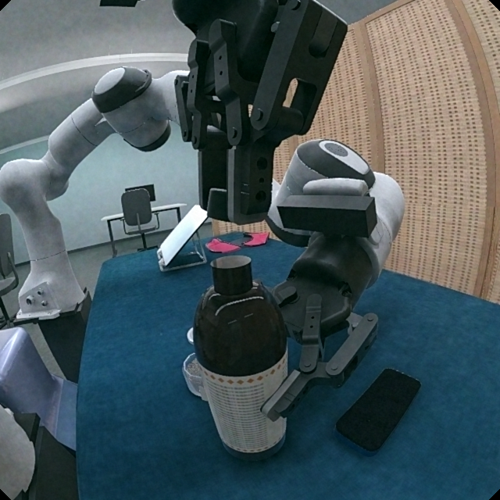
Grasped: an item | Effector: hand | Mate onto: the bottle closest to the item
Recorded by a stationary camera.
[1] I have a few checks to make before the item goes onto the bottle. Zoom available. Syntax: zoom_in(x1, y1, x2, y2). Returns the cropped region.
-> zoom_in(160, 180, 270, 290)
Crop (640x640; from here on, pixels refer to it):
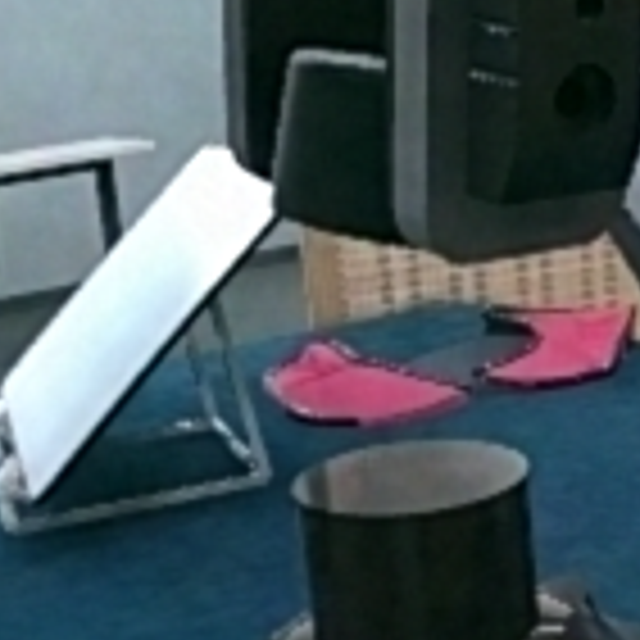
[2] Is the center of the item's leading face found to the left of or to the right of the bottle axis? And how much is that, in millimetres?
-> right, 2 mm
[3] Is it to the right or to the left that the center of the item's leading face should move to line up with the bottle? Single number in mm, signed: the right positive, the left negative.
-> -2
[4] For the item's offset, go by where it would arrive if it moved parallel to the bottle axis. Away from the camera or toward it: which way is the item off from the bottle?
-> away
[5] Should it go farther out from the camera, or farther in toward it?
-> Farther in toward the camera, 4 mm.
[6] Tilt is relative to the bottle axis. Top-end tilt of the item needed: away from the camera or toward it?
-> The top end needs tilting 2° away from the camera.
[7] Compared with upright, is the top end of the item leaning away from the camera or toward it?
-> toward
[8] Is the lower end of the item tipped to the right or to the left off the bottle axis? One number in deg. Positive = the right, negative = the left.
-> -15
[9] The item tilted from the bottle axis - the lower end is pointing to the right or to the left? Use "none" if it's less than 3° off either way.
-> left
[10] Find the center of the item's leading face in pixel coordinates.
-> x=406, y=225
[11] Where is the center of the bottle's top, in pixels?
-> x=409, y=473
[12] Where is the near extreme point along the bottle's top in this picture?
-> x=413, y=512
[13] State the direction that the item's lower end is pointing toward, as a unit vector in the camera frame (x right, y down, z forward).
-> [-0.17, 0.95, 0.27]
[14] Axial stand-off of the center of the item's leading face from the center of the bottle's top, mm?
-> 25 mm
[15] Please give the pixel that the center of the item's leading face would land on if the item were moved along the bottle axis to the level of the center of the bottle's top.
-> x=431, y=460
